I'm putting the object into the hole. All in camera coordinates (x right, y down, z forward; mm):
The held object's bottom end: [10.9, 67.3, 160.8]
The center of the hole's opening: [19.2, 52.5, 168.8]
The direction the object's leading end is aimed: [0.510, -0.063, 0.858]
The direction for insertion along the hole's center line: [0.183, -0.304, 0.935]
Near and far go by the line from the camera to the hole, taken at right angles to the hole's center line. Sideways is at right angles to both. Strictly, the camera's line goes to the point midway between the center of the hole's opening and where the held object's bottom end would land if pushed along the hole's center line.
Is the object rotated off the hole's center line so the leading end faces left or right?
right

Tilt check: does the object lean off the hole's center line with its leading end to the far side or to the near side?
far side

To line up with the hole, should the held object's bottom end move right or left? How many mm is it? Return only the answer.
right, 5 mm

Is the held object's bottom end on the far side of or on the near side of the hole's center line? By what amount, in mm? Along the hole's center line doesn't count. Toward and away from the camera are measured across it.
far side, 12 mm
